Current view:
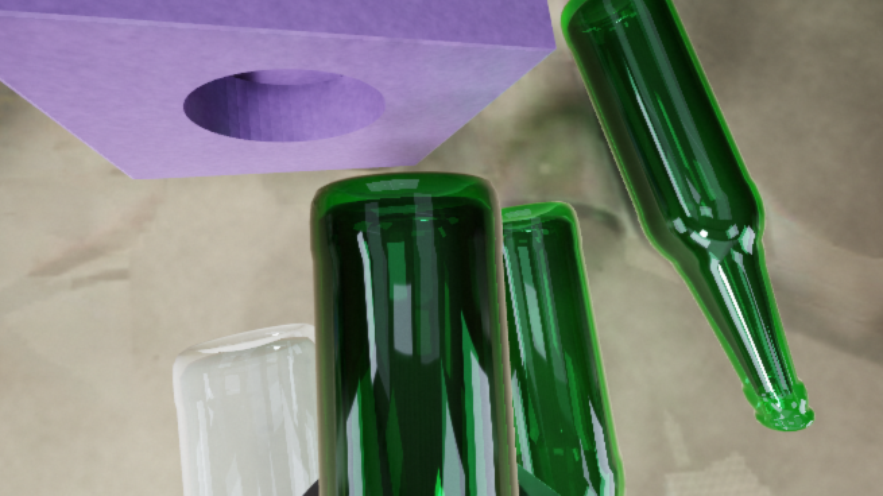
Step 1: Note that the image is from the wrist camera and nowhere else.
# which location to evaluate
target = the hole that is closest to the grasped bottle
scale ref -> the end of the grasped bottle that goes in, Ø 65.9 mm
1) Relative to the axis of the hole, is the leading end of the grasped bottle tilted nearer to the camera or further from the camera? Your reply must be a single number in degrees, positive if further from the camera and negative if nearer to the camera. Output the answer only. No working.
-3
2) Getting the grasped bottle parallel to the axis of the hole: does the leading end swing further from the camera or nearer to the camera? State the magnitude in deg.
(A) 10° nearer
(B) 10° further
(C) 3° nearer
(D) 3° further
D
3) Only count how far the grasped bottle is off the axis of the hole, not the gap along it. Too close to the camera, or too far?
Too close.
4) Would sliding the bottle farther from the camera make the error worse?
No
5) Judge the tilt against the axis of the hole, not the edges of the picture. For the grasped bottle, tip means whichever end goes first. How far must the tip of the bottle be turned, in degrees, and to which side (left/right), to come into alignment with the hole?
4 degrees, left
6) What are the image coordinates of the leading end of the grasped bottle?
[405, 184]
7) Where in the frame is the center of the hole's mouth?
[292, 113]
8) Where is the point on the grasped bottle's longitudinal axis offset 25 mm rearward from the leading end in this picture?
[408, 254]
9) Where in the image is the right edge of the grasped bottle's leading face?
[485, 181]
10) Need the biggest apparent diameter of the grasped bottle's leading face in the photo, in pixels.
170
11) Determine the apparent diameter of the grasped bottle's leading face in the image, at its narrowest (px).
25
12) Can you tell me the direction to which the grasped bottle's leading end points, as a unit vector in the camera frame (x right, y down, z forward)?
[-0.06, -0.99, 0.09]
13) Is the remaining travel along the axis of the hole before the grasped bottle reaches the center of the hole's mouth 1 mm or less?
no
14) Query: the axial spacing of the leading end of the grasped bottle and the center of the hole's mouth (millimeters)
32.1
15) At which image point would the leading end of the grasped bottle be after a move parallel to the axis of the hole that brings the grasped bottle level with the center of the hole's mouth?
[393, 98]
